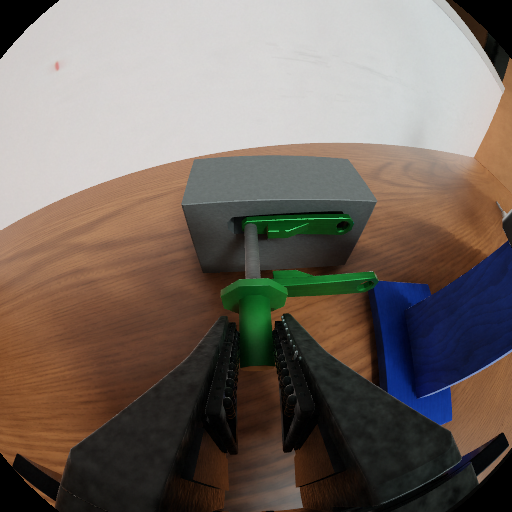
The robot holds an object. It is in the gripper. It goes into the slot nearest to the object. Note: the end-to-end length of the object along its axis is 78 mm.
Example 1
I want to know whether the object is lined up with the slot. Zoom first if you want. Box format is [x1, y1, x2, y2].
[180, 140, 430, 390]
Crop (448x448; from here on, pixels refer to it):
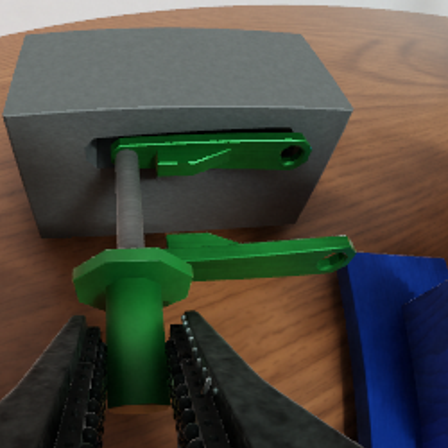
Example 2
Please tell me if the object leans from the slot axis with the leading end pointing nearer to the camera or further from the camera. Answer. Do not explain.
further
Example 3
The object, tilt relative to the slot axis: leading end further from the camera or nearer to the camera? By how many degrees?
2° further
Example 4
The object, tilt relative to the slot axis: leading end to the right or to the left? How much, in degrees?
1° right
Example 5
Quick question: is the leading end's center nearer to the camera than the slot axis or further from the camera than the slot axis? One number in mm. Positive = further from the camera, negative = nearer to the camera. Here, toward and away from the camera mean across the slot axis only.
0
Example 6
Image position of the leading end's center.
(213, 147)
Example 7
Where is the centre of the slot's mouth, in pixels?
(195, 149)
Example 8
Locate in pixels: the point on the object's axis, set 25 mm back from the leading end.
(229, 207)
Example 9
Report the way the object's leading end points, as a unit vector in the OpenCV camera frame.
[-0.05, -0.78, 0.62]
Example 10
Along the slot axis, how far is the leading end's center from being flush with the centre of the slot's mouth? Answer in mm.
1 mm
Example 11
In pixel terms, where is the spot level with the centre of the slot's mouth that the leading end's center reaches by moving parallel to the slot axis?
(213, 144)
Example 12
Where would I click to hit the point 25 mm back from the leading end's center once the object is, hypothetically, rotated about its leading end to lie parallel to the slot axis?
(230, 208)
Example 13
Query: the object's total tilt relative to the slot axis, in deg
2
